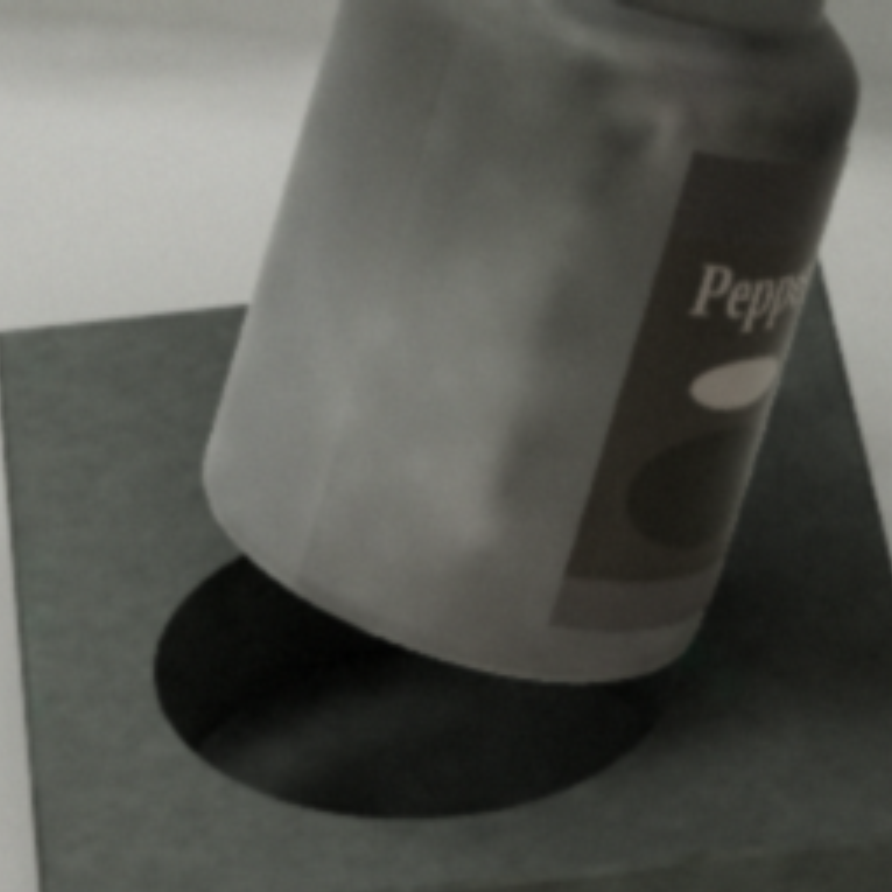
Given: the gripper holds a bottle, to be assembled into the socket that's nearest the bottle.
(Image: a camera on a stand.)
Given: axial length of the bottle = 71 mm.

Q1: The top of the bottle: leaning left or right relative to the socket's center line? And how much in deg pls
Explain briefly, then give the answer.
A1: Lower end at [443, 567]
50 mm back along its center line: [624, 13]
If it were straight, that would be at [395, 46]
The difference has a component of 232.9 px right
At about 12.63 px/mm, that's 232.9 / 12.63 = 18.4 mm
Its top leans asin(18.4 / 50) = 22° that way, so its lower end points left
So: 22 deg right
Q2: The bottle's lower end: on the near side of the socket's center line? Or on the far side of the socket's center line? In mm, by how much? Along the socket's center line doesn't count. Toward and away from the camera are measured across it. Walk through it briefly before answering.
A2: Lower end at [443, 567], socket at [417, 660]
Gap along the axis ≈ 7.9 mm
Pushed straight in, it lands at [450, 645]
Its miss has a component of 12.1 px to the far side
Scale that way ≈ 7.01 px/mm
Offset = 12.1 / 7.01 = 1.7 mm
So: 1.7 mm to the far side
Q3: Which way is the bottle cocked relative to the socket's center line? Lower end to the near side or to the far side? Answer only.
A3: Near side
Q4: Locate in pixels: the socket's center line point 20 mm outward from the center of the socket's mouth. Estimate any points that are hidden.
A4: [398, 460]
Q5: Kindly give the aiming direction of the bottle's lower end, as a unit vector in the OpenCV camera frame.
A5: [-0.30, 0.88, 0.38]
